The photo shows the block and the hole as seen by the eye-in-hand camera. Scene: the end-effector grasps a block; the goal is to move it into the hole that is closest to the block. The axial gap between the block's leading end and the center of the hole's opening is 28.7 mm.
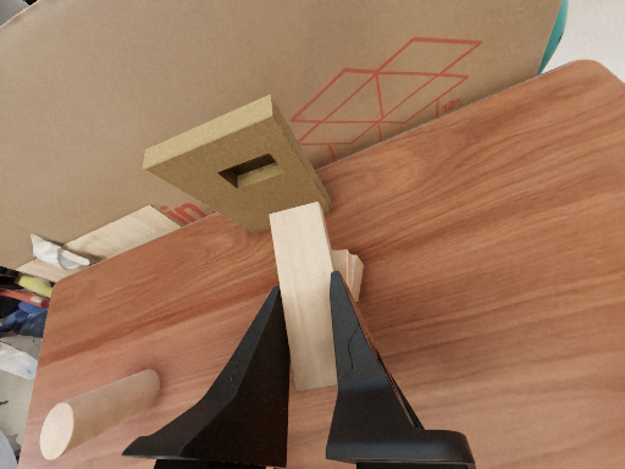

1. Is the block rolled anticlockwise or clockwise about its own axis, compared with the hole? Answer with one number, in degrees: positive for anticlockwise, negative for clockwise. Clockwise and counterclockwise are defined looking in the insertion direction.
-7

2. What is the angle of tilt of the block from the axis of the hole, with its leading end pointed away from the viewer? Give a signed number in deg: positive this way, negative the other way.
-5

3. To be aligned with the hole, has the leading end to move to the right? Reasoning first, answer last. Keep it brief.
Leading end at (296, 211), hole at (251, 172)
Gap along the axis ≈ 28.7 mm
Pushed straight in, it lands at (291, 171)
Its miss has a component of 39.0 px to the right
Scale that way ≈ 1.63 px/mm
Offset = 39.0 / 1.63 = 23.9 mm
So: No

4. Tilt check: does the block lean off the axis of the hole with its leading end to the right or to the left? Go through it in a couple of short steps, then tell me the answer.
Leading end at (296, 211)
50 mm back along its center line: (312, 298)
If it were straight, that would be at (308, 298)
The difference has a component of 5.3 px to the right
At about 1.92 px/mm, that's 5.3 / 1.92 = 2.8 mm
Its back end leans asin(2.8 / 50) = 3° that way, so its leading end points to the left
So: Left

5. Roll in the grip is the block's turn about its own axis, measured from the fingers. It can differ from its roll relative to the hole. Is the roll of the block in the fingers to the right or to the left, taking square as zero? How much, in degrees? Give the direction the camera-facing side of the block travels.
12° right
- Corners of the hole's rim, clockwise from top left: (216, 172), (269, 152), (284, 172), (237, 189)
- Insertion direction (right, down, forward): [-0.14, -0.92, 0.37]
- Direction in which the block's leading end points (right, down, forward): [-0.19, -0.94, 0.29]
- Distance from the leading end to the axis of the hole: 24.0 mm
